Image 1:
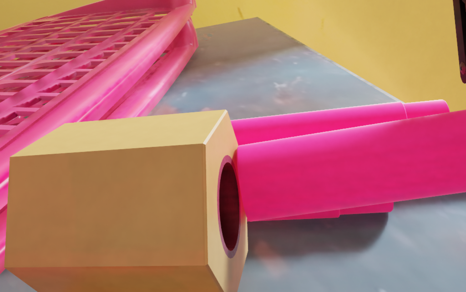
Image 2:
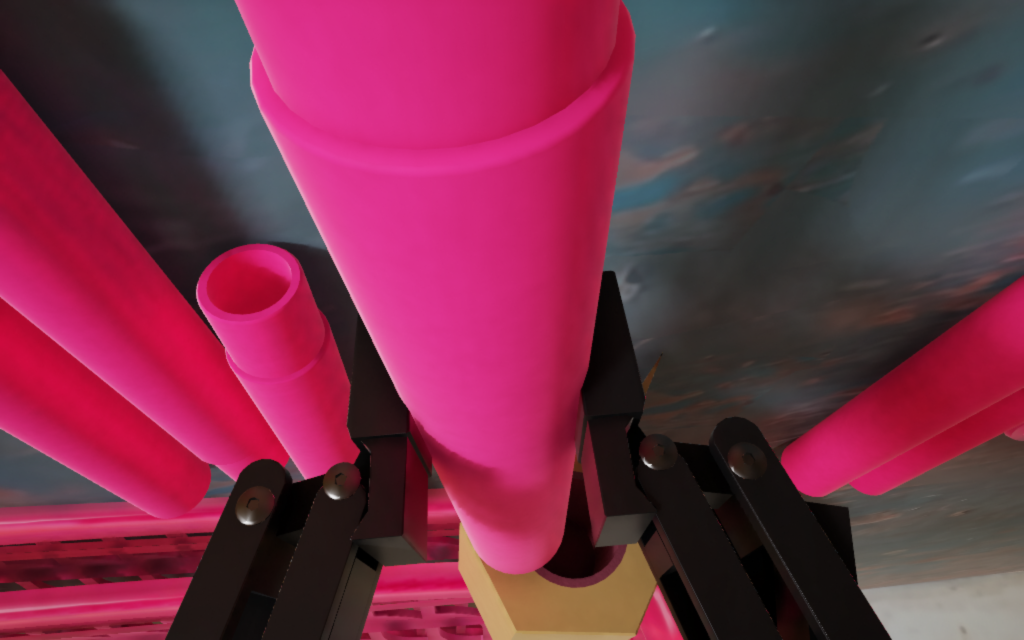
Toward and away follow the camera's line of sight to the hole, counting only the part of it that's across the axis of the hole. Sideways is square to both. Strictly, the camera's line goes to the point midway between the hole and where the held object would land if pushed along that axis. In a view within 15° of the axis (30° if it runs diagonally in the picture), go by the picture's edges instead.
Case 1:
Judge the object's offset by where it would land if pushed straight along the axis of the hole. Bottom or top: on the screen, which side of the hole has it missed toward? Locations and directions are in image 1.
top

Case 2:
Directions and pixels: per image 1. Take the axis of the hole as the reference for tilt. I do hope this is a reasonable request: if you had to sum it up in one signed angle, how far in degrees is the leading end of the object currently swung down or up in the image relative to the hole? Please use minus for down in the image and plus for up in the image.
-6°

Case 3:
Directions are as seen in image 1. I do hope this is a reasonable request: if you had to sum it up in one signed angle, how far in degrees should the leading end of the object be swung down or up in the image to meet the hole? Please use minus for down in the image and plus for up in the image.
+6°

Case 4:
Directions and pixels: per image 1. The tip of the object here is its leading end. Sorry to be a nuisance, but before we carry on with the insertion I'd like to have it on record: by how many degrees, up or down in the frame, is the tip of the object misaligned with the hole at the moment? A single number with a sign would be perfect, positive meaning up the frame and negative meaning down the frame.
-6°

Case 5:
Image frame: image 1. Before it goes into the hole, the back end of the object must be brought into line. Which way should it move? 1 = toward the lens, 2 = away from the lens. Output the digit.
1

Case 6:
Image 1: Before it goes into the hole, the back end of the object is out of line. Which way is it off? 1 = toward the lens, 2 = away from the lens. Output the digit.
2

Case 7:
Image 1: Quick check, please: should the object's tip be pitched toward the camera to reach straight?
No

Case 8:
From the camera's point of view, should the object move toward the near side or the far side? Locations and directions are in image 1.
Toward the near side.

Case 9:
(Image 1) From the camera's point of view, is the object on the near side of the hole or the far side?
The far side.

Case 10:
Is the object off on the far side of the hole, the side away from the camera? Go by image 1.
Yes
